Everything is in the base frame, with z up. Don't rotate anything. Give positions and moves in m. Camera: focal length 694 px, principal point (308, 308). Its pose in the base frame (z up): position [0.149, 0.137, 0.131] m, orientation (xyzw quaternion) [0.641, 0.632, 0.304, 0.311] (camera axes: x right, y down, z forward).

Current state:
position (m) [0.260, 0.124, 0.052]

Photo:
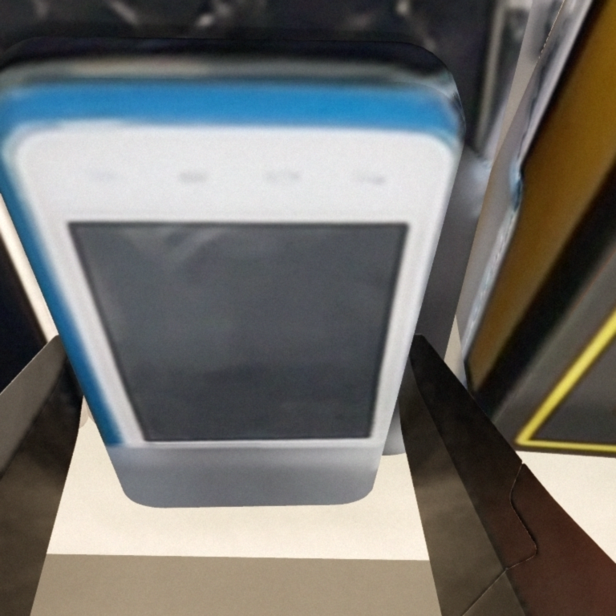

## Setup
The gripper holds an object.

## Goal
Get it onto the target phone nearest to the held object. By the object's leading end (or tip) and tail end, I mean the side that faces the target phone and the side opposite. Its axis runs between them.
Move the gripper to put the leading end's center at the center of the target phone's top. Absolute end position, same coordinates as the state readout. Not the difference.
[0.251, 0.128, 0.049]

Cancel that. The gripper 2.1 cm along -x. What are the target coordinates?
[0.239, 0.124, 0.052]
